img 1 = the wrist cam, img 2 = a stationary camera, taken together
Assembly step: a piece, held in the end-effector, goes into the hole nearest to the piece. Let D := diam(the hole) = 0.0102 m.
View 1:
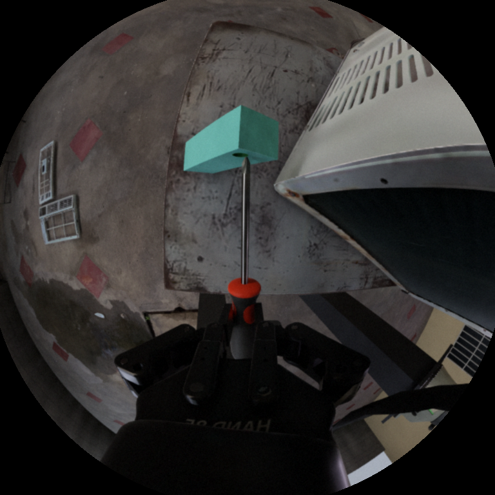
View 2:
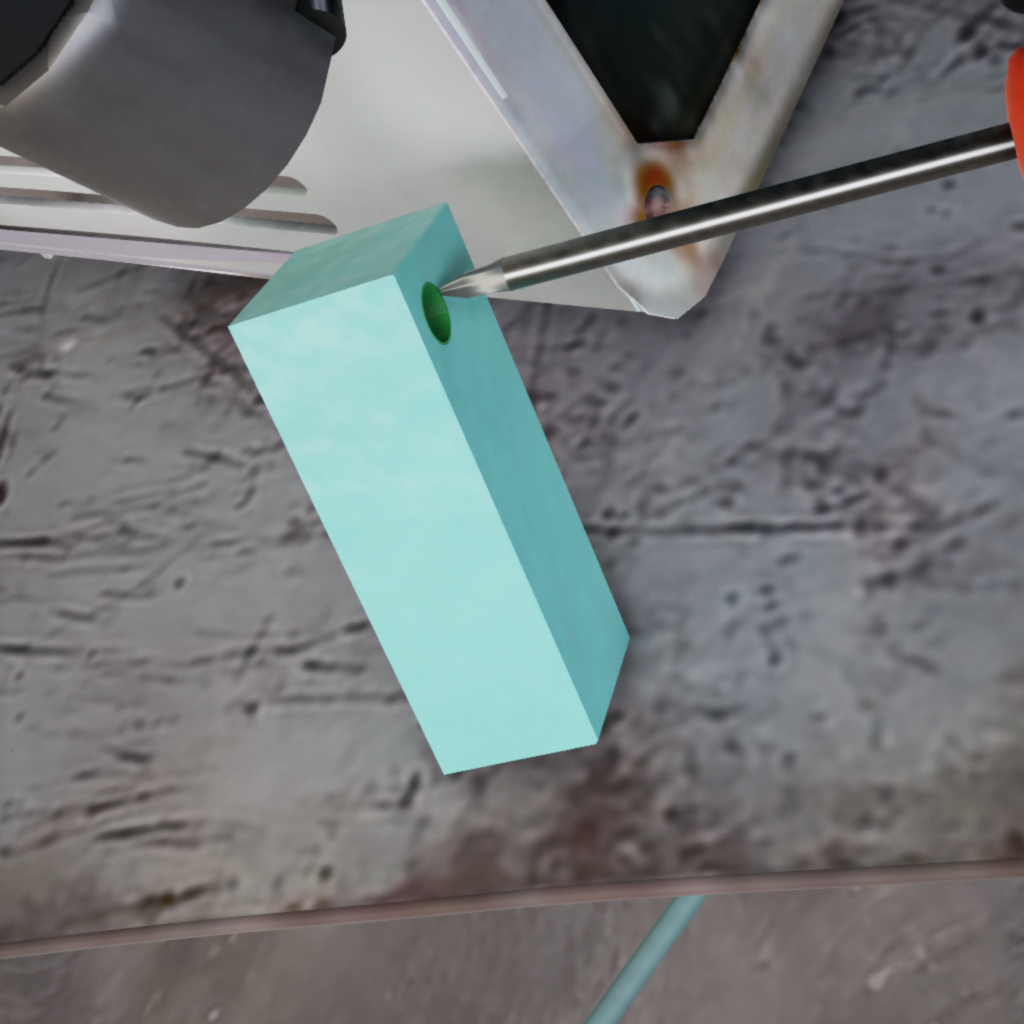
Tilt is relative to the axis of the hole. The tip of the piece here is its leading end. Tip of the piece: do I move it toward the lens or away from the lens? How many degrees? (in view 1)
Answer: Away from the lens, 6°
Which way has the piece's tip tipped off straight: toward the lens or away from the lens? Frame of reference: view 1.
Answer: Toward the lens, by 6°.
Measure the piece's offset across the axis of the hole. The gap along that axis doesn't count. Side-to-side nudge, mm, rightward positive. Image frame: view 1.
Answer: -4 mm
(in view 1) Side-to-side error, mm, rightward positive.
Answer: 4 mm
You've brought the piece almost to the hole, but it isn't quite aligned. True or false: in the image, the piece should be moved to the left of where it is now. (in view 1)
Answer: True
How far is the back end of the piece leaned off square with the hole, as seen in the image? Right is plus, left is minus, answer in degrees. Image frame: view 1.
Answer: 2°
